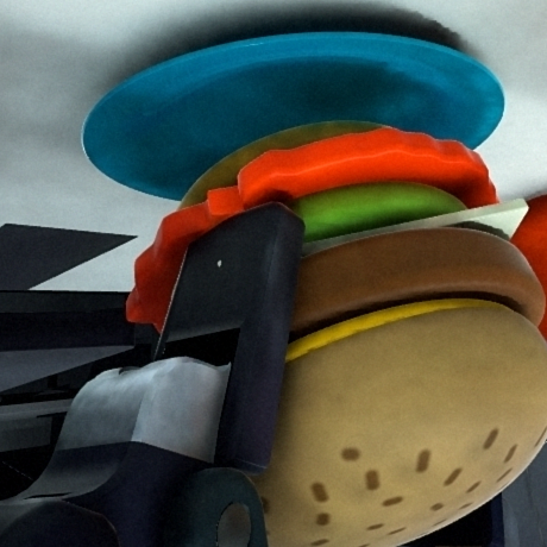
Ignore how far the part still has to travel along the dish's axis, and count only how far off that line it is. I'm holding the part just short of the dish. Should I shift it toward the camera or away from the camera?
I should shift it away from the camera.
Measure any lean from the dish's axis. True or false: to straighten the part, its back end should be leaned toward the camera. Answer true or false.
false
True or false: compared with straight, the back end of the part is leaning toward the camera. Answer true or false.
true
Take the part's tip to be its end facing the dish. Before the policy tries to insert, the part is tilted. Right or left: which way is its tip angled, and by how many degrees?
Left, 8 degrees
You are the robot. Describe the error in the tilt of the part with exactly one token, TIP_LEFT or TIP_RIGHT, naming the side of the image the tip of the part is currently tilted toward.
TIP_LEFT
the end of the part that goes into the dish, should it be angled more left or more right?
right
